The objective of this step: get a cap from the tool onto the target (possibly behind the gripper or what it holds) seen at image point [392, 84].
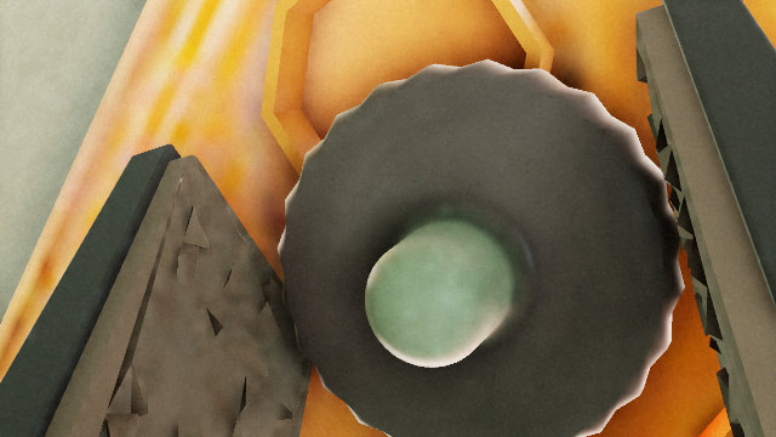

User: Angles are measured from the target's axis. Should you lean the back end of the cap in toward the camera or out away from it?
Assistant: away
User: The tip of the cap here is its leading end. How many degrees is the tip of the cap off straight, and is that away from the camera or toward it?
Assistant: 5°, away from the camera
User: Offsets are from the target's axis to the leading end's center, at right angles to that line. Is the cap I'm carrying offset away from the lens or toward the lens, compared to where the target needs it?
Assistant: It's offset toward the lens.
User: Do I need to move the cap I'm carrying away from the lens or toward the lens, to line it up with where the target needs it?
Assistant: I need to move it away from the lens.
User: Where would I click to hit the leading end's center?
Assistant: (483, 254)
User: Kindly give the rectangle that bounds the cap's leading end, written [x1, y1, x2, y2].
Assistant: [308, 62, 682, 436]
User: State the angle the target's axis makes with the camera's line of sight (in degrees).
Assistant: 20°
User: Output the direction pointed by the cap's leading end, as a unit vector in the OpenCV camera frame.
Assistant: [0.29, -0.12, 0.95]
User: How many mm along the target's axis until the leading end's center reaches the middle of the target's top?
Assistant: 3.7 mm
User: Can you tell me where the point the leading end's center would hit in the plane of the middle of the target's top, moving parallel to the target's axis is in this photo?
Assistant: (492, 246)
